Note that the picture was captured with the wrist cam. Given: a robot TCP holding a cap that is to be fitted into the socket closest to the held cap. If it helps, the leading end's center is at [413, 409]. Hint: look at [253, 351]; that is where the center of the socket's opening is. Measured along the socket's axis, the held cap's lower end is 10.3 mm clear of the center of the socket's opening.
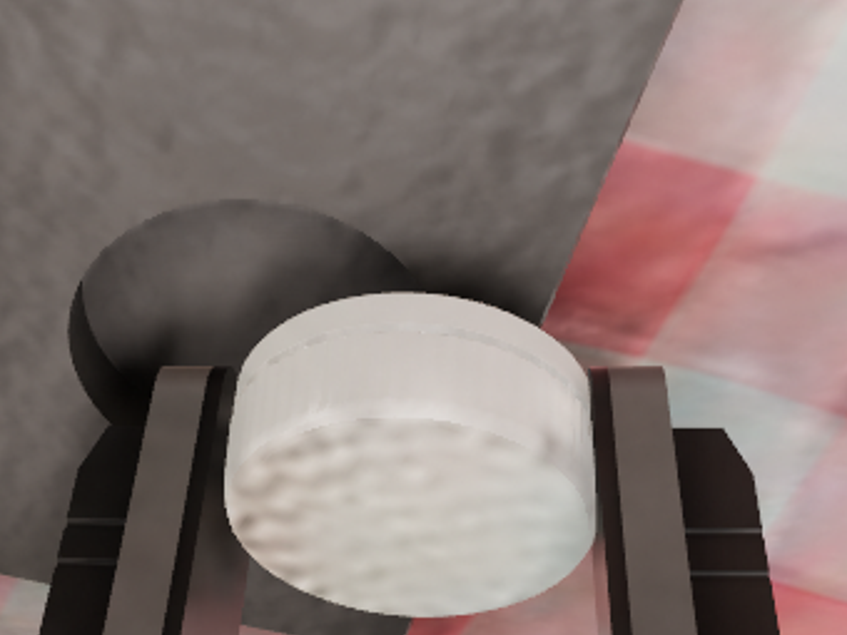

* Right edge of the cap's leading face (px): [592, 426]
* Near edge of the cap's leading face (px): [429, 291]
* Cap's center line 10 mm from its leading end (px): [409, 494]
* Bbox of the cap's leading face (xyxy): [237, 291, 595, 510]
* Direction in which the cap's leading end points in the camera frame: [0.09, -0.68, 0.72]
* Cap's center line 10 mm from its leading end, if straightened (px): [413, 483]
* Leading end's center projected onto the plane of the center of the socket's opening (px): [413, 341]
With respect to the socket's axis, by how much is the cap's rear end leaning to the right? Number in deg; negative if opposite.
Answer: -1
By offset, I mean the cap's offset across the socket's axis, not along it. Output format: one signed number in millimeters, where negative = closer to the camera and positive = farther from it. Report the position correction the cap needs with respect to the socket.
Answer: 3.1
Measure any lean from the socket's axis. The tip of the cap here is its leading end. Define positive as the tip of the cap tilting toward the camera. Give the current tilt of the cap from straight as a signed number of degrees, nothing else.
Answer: 10
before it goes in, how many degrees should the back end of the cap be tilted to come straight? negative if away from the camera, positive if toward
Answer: +10°
